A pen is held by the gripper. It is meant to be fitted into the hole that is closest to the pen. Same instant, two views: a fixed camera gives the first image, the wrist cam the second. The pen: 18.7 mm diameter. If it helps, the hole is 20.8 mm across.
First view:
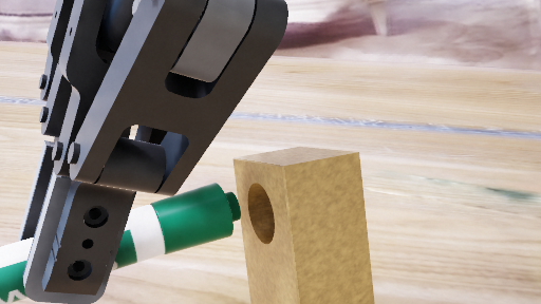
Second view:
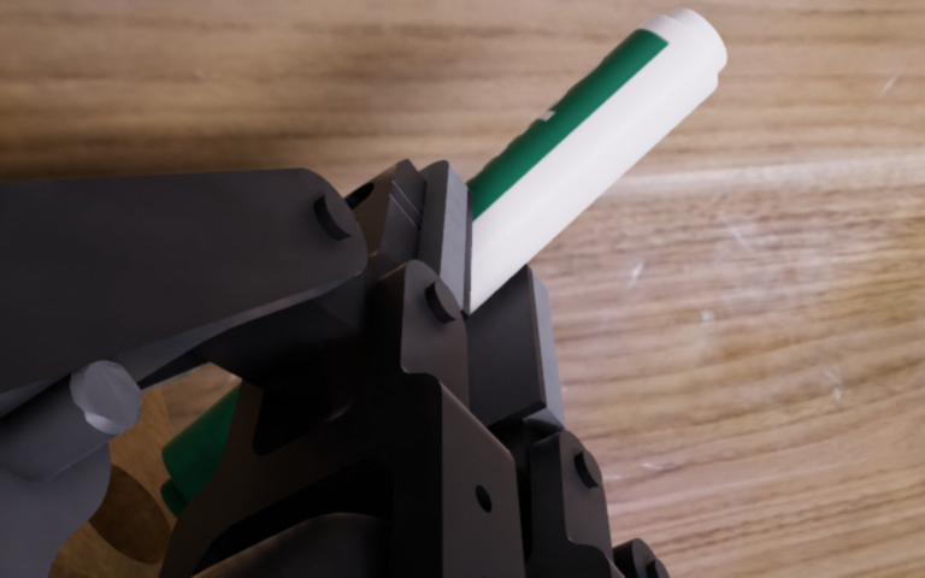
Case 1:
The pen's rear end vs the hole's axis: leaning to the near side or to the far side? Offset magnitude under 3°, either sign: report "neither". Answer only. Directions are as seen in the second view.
far side

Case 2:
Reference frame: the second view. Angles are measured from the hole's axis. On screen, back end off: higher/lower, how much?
Higher, 2°

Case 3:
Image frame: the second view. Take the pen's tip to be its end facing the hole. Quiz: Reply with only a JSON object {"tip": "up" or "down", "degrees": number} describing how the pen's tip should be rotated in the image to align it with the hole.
{"tip": "up", "degrees": 2}
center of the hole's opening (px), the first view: [260, 213]
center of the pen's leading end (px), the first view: [235, 205]
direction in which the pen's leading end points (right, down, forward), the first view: [0.90, -0.25, 0.36]
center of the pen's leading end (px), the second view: [181, 508]
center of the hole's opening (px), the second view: [124, 510]
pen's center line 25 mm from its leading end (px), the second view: [299, 401]
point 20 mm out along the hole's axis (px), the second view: [218, 428]
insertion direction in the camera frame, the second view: [-0.76, 0.65, 0.03]
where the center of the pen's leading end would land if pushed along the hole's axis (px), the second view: [149, 536]
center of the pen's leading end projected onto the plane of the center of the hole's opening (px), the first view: [253, 201]

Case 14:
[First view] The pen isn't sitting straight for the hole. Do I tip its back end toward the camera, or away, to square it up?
Toward

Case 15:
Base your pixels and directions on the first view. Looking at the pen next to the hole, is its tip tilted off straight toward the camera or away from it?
Its tip is tilted off toward the camera.
